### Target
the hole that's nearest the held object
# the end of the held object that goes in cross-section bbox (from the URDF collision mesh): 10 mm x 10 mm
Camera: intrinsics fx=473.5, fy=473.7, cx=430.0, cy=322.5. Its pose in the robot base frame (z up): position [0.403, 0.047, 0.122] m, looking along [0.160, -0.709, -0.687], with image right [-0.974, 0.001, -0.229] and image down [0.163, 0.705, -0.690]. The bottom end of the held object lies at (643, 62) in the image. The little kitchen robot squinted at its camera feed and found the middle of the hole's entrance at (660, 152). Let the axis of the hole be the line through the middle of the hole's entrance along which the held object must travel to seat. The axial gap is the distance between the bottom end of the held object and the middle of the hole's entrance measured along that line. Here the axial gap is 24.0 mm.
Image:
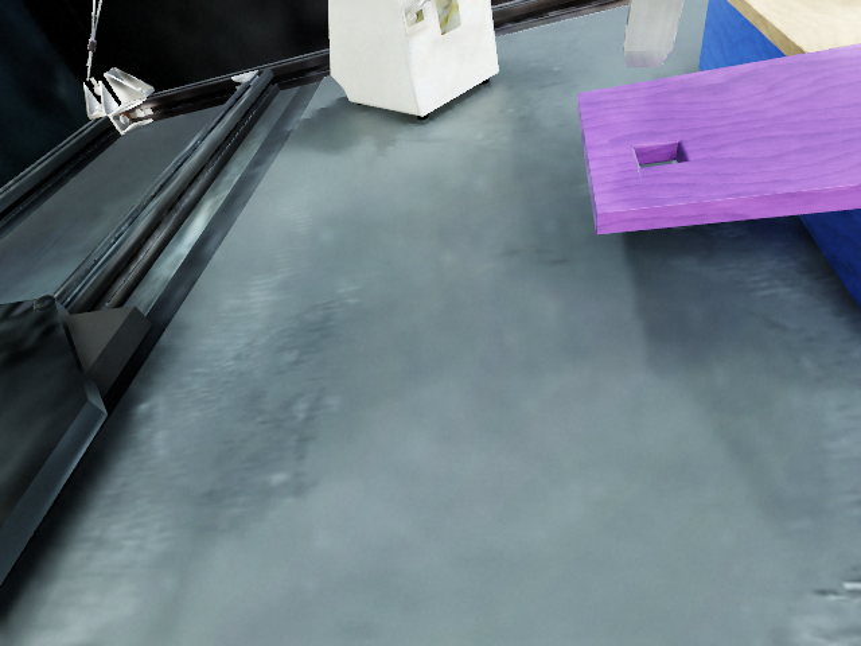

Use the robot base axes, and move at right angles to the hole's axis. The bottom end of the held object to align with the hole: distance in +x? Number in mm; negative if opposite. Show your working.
Move right ≈ 5.6 mm, along [-0.94, 0.34, 0.00]
Move away from the camera ≈ 2.7 mm, along [-0.34, -0.94, 0.00]
x: 5.6 × -0.94 + 2.7 × -0.34 = -6.2 mm
So: -6.2

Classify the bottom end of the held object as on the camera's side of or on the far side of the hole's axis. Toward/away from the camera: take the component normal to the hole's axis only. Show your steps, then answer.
Lower end at (643, 62), hole at (660, 152)
Gap along the axis ≈ 24.0 mm
Pushed straight in, it lands at (636, 159)
Its miss has a component of 5.2 px towards the camera
Scale that way ≈ 1.9 px/mm
Offset = 5.2 / 1.9 = 2.7 mm
So: camera's side

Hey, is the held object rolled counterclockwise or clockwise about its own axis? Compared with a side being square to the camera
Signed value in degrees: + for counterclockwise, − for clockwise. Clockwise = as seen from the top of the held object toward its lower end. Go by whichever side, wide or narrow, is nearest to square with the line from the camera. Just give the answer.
4

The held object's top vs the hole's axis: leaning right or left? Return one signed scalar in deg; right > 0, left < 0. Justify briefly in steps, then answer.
Lower end at (643, 62)
10 mm back along its center line: (653, 12)
If it were straight, that would be at (647, 13)
The difference has a component of 6.2 px right
At about 5.14 px/mm, that's 6.2 / 5.14 = 1.2 mm
Its top leans asin(1.2 / 10) = 7° that way, so its lower end points left
So: 7

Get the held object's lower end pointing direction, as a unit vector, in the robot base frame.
[0.13, -0.01, -0.99]

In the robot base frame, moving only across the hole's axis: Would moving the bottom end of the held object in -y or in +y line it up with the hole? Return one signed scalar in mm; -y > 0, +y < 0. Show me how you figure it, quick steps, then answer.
Move right ≈ 5.6 mm, along [-0.94, 0.34, 0.00]
Move away from the camera ≈ 2.7 mm, along [-0.34, -0.94, 0.00]
y: 5.6 × 0.34 + 2.7 × -0.94 = -0.6 mm
So: 0.6

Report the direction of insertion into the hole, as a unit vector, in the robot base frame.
[0.00, 0.00, -1.00]

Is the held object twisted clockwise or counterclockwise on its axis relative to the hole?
clockwise

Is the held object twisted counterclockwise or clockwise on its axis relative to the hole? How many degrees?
clockwise, 8 degrees

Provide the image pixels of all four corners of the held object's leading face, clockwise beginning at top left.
(625, 57), (662, 56), (663, 68), (624, 68)

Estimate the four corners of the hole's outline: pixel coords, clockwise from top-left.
(633, 145), (679, 139), (689, 160), (639, 166)
